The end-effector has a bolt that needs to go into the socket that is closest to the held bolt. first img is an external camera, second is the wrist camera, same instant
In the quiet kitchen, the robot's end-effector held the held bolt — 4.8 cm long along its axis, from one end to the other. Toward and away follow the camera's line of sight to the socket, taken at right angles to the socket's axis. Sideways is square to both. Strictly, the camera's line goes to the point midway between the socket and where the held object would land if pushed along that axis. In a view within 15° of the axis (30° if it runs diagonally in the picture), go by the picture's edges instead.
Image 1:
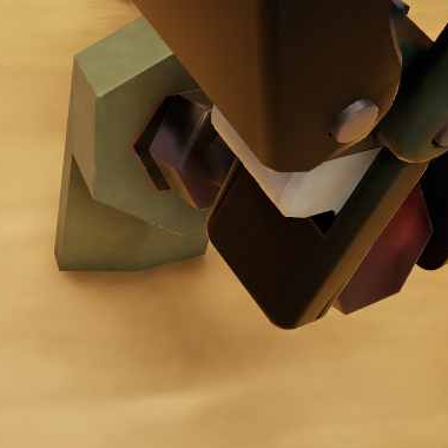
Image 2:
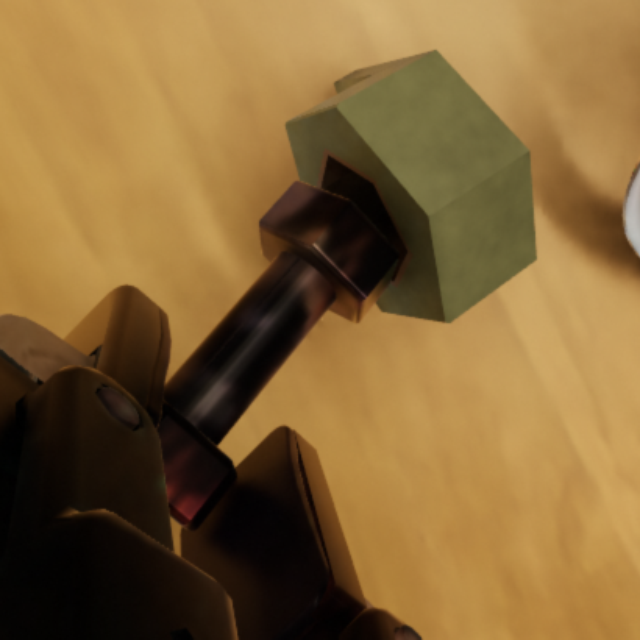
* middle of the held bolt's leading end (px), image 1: (196, 135)
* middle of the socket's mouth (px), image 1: (191, 142)
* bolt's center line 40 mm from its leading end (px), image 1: (345, 227)
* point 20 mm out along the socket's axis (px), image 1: (227, 194)
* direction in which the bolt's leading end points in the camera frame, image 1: [-0.57, -0.40, 0.72]
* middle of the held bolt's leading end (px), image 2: (348, 227)
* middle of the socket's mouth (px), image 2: (361, 219)
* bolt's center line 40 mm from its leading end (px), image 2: (174, 434)
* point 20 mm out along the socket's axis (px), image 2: (259, 283)
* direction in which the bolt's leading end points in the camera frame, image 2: [0.60, -0.70, 0.40]
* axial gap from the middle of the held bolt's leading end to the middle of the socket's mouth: 4.1 mm
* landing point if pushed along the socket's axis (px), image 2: (369, 214)
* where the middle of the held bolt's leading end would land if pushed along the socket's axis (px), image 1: (189, 126)

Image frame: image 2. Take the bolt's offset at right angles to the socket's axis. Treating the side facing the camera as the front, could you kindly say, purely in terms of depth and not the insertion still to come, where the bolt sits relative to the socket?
In front of it

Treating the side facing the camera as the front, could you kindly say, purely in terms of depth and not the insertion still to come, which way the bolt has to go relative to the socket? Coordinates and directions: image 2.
Toward the back

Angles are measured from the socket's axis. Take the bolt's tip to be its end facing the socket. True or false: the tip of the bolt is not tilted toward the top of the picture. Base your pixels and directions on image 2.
False
